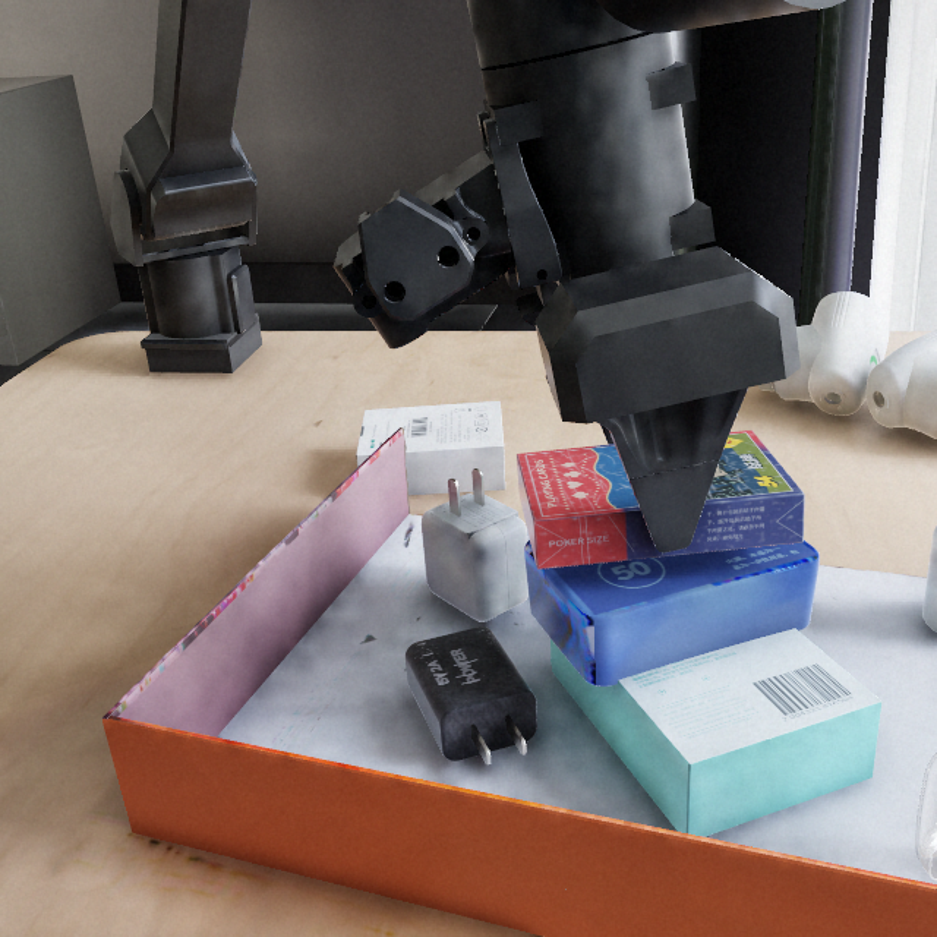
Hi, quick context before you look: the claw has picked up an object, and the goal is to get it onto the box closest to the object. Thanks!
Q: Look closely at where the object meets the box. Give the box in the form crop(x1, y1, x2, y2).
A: crop(360, 270, 910, 820)
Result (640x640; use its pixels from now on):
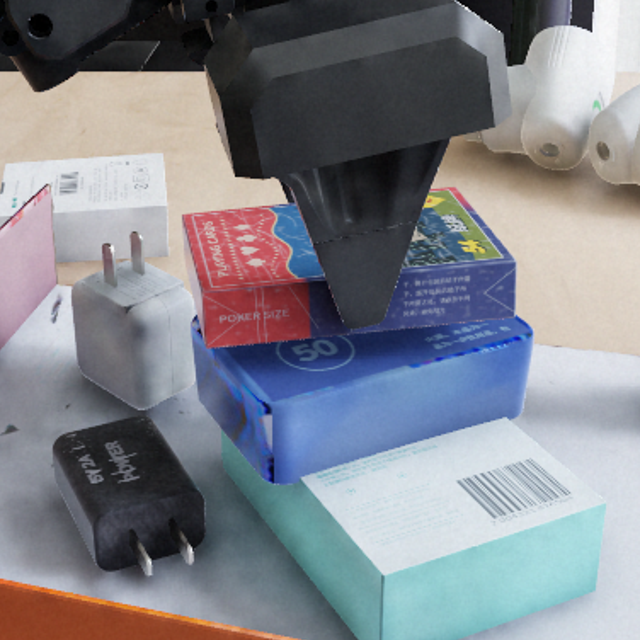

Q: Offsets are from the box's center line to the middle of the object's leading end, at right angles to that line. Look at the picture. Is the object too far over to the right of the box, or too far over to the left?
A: left

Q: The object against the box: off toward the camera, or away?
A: away

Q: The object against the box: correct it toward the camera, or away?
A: toward the camera

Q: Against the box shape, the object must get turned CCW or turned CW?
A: CCW

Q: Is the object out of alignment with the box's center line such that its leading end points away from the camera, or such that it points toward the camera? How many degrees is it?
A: toward, 2.9°

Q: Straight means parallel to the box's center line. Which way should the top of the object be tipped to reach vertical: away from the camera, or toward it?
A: toward

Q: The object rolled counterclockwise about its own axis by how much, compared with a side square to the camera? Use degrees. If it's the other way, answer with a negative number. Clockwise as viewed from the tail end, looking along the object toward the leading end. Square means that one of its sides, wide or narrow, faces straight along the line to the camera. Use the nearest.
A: +11.2

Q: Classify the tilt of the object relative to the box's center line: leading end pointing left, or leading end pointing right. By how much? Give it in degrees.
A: right, 1.7°

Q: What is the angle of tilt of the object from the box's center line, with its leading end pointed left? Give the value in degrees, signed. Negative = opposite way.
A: -1.7
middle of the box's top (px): (358, 322)
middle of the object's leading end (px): (339, 290)
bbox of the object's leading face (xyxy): [185, 238, 516, 349]
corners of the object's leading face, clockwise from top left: (185, 265), (455, 238), (516, 318), (205, 349)
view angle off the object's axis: 64.6°
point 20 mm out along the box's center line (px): (359, 263)
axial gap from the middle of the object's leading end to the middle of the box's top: 8.2 mm
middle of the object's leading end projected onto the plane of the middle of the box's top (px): (339, 313)
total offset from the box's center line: 7.7 mm
